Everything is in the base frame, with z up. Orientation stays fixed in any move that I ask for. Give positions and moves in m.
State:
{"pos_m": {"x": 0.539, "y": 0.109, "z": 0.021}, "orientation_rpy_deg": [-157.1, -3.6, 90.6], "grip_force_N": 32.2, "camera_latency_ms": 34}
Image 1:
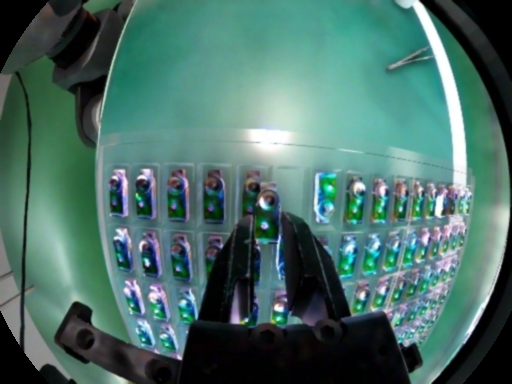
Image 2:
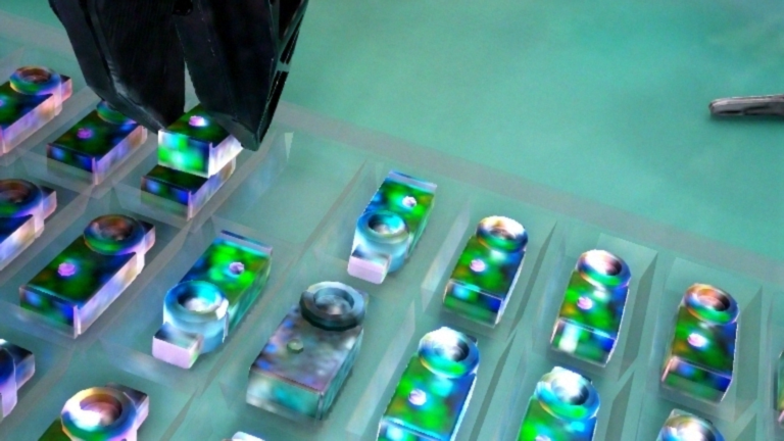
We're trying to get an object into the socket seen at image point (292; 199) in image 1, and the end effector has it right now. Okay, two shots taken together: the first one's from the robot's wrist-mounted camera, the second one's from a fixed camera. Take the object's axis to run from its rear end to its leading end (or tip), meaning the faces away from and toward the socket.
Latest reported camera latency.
34 ms
